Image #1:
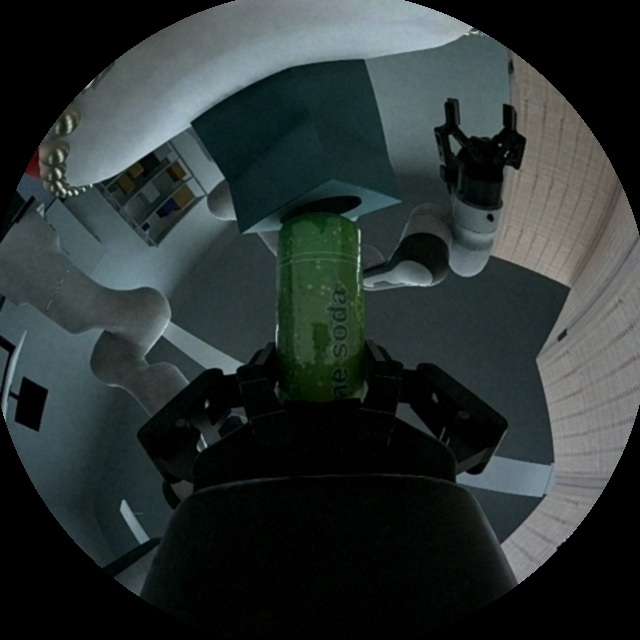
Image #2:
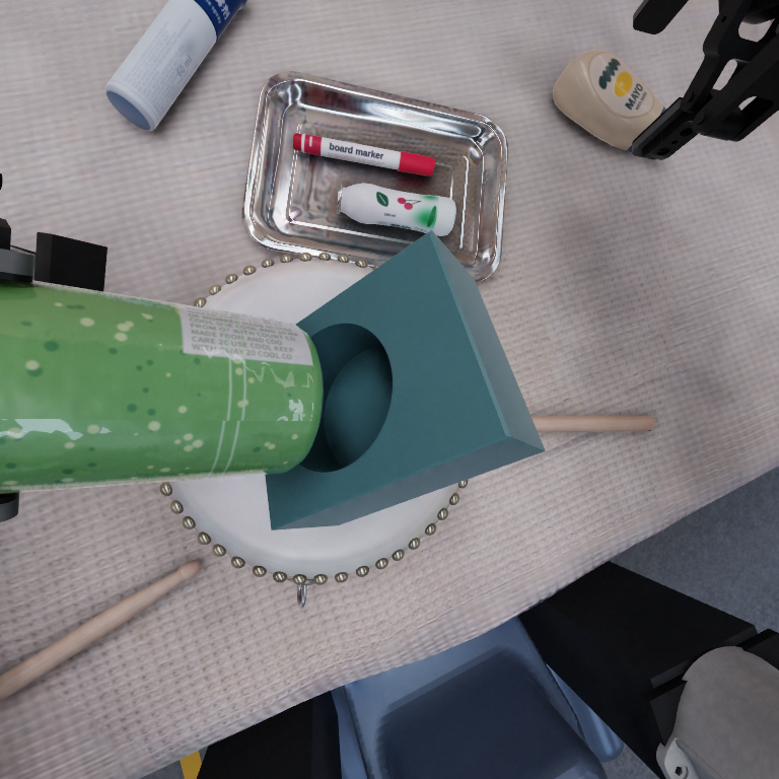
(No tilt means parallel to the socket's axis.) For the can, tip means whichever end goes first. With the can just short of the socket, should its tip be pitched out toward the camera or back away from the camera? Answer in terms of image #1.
Out toward the camera
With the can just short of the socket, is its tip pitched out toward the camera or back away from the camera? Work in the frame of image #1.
Back away from the camera
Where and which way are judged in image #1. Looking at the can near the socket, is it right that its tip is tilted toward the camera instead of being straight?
No
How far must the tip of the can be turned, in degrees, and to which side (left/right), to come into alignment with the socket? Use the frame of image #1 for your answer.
13 degrees, left
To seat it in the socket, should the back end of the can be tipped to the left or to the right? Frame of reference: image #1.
right
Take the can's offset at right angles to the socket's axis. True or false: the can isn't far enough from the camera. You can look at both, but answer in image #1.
True
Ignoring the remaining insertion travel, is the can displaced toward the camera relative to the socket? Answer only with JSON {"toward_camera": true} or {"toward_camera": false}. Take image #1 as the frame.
{"toward_camera": true}
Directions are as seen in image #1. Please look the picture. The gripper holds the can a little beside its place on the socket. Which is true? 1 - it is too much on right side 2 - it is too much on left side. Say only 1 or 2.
2
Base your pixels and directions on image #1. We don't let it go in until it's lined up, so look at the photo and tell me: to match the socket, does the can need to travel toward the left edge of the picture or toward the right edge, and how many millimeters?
Toward the right edge, 5 mm
